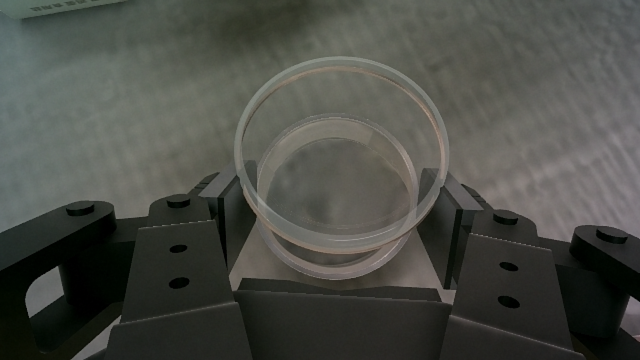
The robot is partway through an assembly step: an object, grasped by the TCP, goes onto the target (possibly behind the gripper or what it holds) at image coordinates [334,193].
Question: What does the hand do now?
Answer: Tilt the object's upper end 15° down in the image, pivoting on its leading end. Move the object 2 mm left and 11 mm down in the image. Then push it straight on.

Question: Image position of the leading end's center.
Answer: (340, 151)

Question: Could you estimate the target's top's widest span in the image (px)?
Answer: 170

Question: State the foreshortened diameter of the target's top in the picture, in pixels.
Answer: 167

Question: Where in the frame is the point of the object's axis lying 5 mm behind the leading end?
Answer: (340, 143)

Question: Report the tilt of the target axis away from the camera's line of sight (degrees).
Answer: 6

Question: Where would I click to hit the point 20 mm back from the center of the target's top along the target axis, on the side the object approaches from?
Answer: (335, 186)

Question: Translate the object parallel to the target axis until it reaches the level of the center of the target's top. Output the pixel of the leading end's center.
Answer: (339, 162)

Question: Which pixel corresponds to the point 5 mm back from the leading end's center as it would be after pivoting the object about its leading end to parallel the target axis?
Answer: (340, 147)

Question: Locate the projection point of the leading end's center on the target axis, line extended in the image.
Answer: (335, 186)

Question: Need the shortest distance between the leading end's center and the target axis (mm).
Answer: 11
